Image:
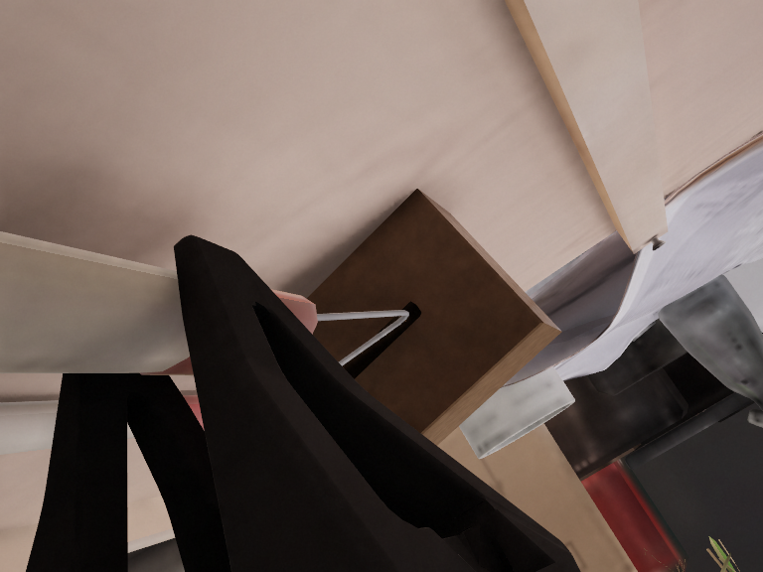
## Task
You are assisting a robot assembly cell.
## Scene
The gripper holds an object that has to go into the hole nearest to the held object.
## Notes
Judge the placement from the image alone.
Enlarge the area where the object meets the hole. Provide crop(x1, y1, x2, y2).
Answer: crop(290, 250, 490, 450)
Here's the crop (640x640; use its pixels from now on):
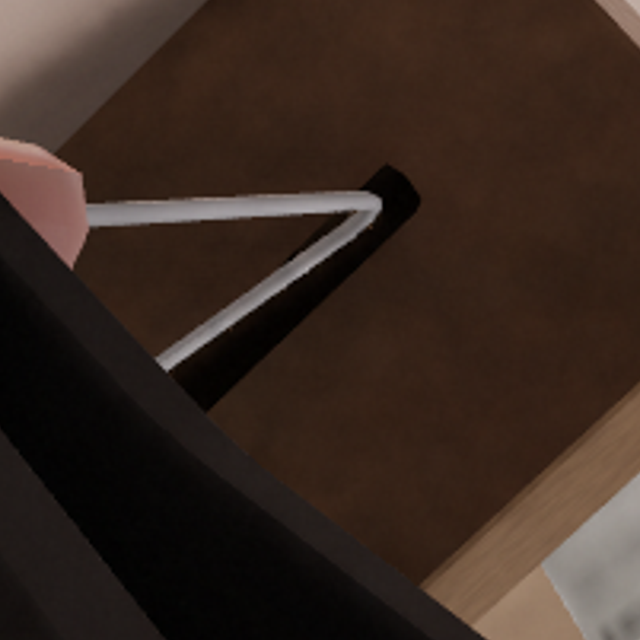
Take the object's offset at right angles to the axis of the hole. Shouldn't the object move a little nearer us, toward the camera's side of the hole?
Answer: Yes
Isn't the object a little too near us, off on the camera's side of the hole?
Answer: No
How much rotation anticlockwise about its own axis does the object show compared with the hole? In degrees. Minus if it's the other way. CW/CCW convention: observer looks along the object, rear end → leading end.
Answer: -9
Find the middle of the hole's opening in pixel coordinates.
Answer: x=263, y=320
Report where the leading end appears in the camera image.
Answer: x=246, y=306
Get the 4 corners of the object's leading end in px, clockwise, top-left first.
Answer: x=117, y=388, x=371, y=206, x=380, y=221, x=125, y=403
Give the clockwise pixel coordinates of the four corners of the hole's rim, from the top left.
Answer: x=103, y=435, x=390, y=158, x=427, y=200, x=137, y=478
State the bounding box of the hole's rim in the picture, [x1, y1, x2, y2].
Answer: [103, 158, 427, 478]
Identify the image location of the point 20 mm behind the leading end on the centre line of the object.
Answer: x=150, y=296
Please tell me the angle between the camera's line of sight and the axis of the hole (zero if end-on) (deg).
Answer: 21 degrees
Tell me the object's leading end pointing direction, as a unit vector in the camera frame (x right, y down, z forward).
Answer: [0.36, 0.11, 0.93]
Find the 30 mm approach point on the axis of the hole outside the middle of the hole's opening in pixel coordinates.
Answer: x=120, y=302
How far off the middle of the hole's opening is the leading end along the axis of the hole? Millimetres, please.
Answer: 2 mm
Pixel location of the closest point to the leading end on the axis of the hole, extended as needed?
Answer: x=252, y=318
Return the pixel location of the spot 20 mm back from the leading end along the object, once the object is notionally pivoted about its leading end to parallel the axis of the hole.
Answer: x=154, y=293
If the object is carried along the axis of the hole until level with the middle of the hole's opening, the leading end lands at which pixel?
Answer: x=257, y=307
